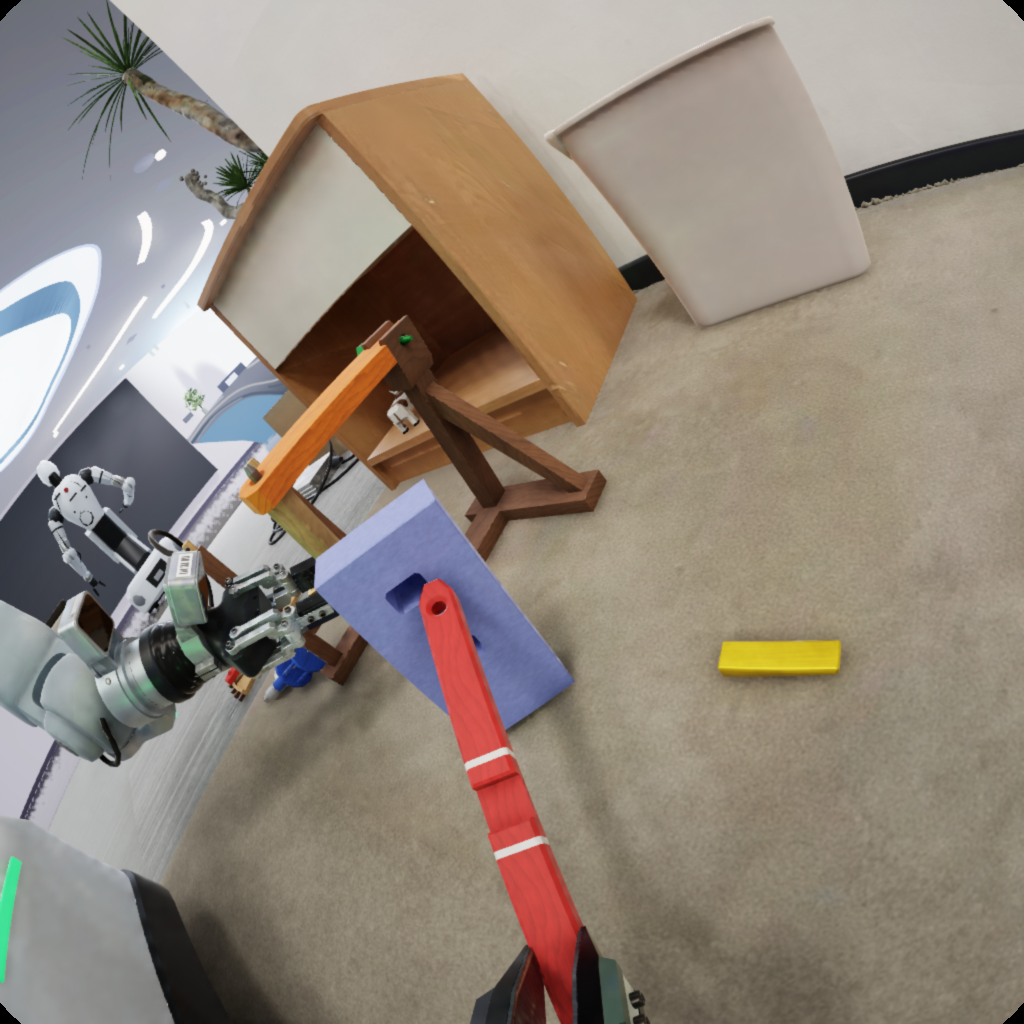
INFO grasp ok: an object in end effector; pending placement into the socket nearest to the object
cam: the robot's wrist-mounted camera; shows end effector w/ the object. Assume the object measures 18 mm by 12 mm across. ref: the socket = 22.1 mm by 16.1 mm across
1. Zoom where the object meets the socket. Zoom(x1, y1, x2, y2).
zoom(350, 490, 550, 690)
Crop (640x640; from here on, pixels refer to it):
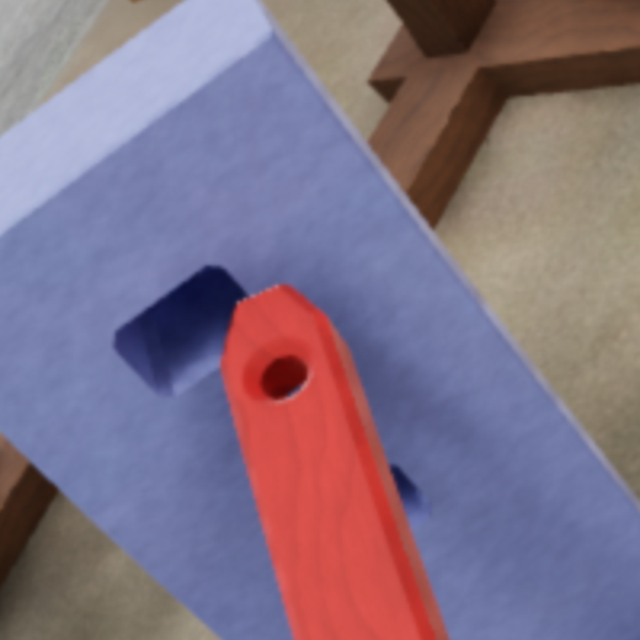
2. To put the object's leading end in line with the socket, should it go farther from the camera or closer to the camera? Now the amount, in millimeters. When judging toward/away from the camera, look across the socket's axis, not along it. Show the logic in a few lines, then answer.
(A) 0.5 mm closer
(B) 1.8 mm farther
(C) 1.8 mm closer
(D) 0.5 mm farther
Leading end at (270, 309), socket at (190, 332)
Gap along the axis ≈ 4.0 mm
Pushed straight in, it lands at (265, 296)
Its miss has a component of 9.6 px closer to the camera
Scale that way ≈ 5.44 px/mm
Offset = 9.6 / 5.44 = 1.8 mm
Final answer: B
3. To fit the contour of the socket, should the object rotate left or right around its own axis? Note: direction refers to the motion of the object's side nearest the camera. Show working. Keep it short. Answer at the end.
Across its leading end, its midline runs from (241, 322) to (300, 295)
Matched to the socket, that would run from (243, 324) to (298, 293)
So it's rolled about 7° right
Final answer: left
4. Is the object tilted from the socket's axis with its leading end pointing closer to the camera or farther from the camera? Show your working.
Leading end at (270, 309)
50 mm back along its center line: (350, 572)
If it were straight, that would be at (347, 493)
The difference has a component of 86.7 px farther from the camera
At about 5.78 px/mm, that's 86.7 / 5.78 = 15.0 mm
Its tail end leans asin(15.0 / 50) = 17° that way, so its leading end points closer to the camera
Final answer: closer
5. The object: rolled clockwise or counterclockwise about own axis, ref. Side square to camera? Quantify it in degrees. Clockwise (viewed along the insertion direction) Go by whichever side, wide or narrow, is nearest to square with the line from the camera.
counterclockwise, 14°
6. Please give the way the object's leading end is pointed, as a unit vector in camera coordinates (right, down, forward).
[-0.32, -0.61, 0.72]
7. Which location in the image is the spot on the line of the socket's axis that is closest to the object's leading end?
(194, 345)
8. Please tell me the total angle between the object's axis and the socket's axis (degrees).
18°
